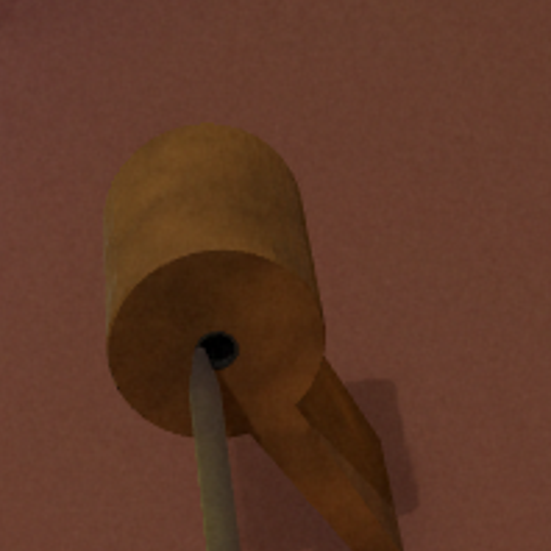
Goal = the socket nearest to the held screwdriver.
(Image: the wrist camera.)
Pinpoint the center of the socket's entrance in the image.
(216, 350)
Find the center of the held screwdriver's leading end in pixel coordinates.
(199, 352)
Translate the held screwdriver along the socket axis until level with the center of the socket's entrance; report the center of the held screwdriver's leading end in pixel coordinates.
(199, 351)
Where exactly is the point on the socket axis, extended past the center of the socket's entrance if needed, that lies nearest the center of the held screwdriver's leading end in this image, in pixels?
(216, 351)
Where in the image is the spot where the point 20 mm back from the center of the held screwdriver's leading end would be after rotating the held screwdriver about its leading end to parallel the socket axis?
(209, 450)
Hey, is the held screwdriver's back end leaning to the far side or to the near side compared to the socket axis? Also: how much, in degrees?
3° to the far side
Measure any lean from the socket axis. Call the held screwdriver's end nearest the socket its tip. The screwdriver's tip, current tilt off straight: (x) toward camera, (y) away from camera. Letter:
x
